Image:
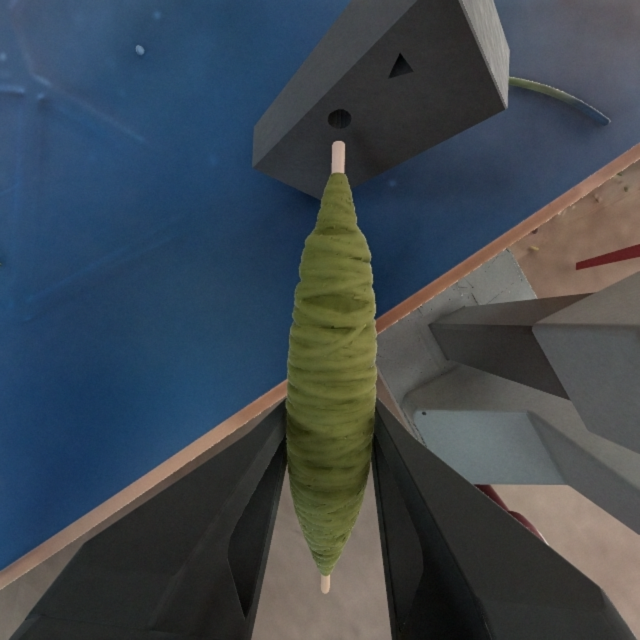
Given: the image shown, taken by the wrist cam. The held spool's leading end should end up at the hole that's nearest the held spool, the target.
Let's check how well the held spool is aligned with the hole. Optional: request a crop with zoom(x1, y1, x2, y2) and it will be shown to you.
zoom(240, 70, 420, 250)
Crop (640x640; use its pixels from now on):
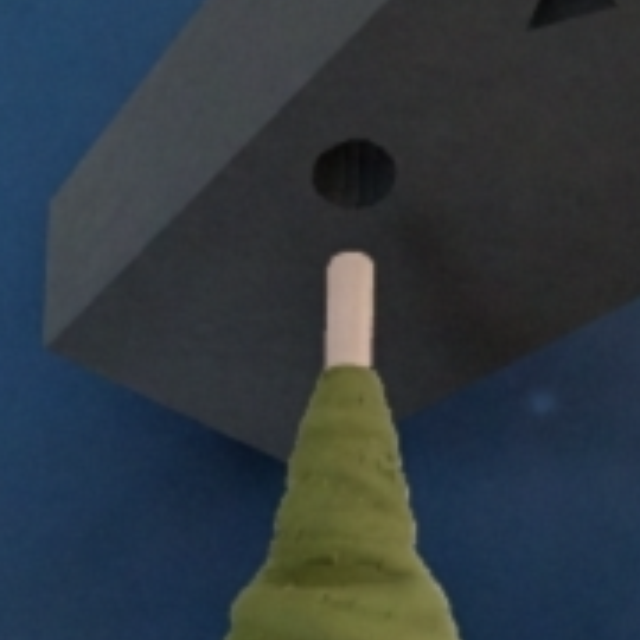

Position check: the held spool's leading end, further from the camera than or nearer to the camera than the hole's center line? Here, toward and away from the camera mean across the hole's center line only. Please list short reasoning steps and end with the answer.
Leading end at [351, 261], hole at [354, 175]
Gap along the axis ≈ 10.6 mm
Pushed straight in, it lands at [355, 149]
Its miss has a component of 26.0 px nearer to the camera
Scale that way ≈ 8.74 px/mm
Offset = 26.0 / 8.74 = 3.0 mm
Final answer: Nearer

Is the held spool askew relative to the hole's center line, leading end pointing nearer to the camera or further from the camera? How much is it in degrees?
12 degrees nearer

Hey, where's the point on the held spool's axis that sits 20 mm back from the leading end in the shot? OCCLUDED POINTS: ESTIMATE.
[344, 486]

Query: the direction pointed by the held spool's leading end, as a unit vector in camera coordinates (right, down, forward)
[0.02, -0.98, -0.19]
